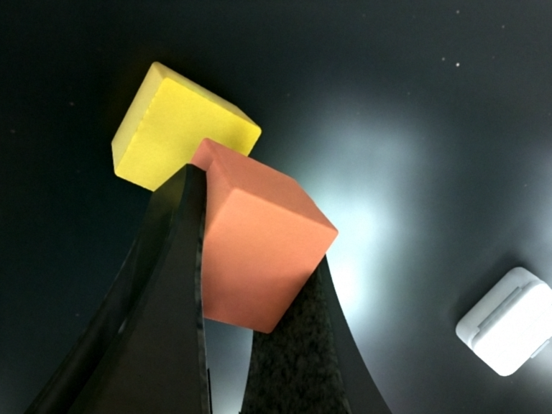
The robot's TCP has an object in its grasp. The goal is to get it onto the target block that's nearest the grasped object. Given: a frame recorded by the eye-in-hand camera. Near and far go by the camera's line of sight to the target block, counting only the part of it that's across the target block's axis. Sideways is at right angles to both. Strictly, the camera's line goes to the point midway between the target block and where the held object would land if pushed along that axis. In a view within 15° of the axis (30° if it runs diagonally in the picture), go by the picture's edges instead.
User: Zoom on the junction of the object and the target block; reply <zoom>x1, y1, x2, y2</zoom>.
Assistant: <zoom>20, 0, 330, 310</zoom>
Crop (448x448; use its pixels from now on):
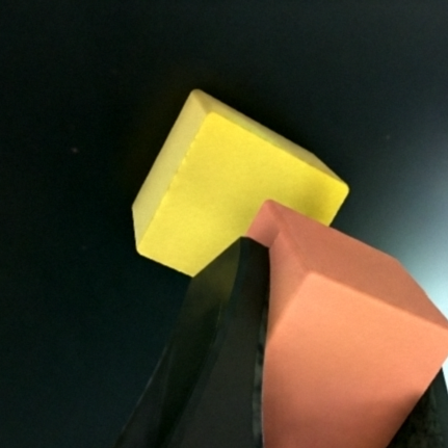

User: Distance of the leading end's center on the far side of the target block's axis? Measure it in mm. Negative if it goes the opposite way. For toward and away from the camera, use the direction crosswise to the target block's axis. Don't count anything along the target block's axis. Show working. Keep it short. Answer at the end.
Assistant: Leading end at (293, 300), target block at (246, 218)
Gap along the axis ≈ 17.4 mm
Pushed straight on, it lands at (276, 269)
Its miss has a component of 59.1 px away from the camera
Scale that way ≈ 4.19 px/mm
Offset = 59.1 / 4.19 = 14.1 mm
So: +14.1

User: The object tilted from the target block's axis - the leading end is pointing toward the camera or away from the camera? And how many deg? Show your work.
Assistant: If it were straight, the object would be seen about 27° from end-on
It's seen about 33° from end-on
Its rear end leans 33 - 27 = 6° away from the camera, so its leading end points toward the camera
So: 6 deg toward

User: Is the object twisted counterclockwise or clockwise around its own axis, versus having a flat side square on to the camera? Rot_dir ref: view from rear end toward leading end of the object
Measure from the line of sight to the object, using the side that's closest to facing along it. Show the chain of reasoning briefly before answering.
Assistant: Across its leading end, its midline runs from (253, 366) to (336, 229)
Square to the camera, that would run from (218, 341) to (366, 259)
So it's rolled about 35° counterclockwise
So: counterclockwise
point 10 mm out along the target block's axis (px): (254, 233)
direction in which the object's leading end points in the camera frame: [-0.35, -0.47, 0.81]
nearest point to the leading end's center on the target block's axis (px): (260, 245)
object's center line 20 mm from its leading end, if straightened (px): (317, 343)
